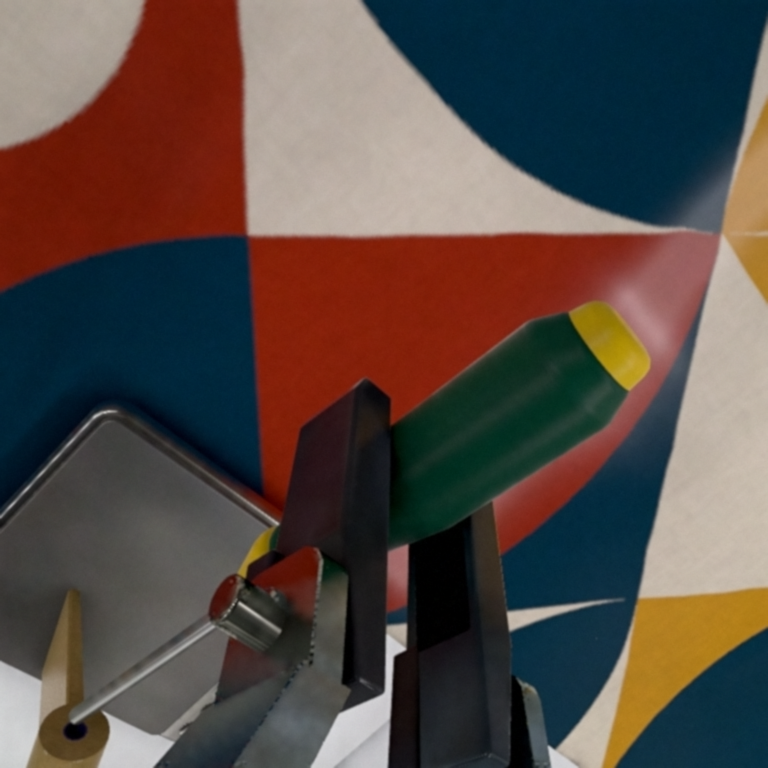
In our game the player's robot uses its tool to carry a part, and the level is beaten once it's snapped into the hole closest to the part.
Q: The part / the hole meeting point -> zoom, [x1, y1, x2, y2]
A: [0, 598, 170, 768]
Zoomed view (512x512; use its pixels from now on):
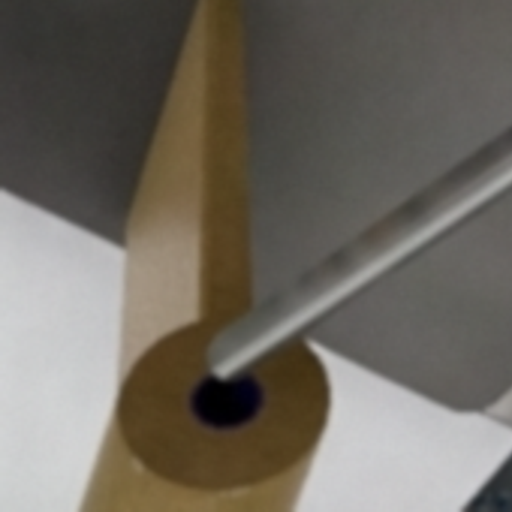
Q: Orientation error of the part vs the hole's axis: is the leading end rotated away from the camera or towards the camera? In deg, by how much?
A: 16° away
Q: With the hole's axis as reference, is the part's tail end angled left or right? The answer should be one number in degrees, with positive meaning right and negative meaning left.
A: +21
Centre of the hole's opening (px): [227, 399]
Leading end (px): [226, 358]
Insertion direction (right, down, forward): [-0.39, 0.87, 0.29]
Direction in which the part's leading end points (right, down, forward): [-0.72, 0.57, 0.40]
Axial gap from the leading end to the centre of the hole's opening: 6.1 mm
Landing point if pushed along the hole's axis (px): [209, 407]
